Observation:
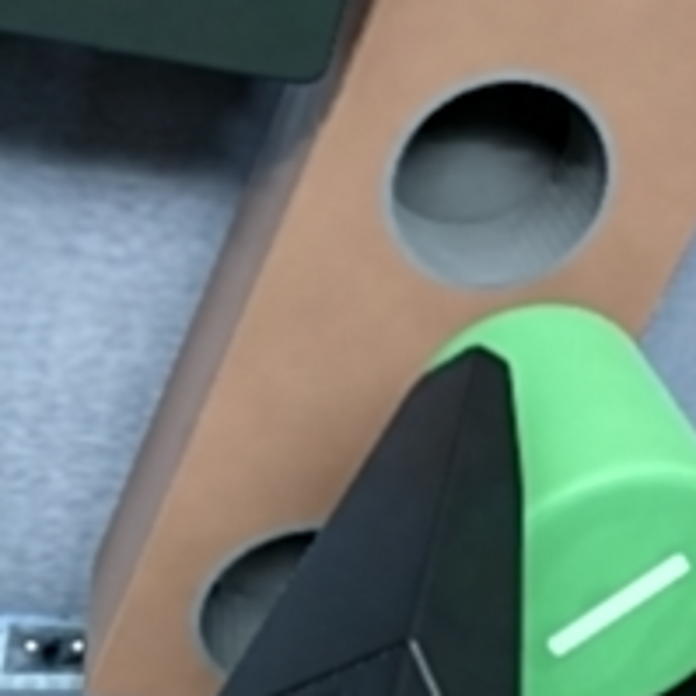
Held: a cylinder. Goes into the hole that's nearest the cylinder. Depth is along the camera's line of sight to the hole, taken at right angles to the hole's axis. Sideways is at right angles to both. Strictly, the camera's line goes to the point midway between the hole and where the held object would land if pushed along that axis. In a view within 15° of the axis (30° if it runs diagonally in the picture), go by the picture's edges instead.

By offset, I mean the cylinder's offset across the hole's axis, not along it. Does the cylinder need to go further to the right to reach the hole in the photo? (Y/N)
Y
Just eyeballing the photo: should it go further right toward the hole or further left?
It should go further right.
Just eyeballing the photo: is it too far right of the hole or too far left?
It's too far left.
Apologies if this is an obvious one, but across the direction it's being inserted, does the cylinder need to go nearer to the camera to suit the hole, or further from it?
nearer
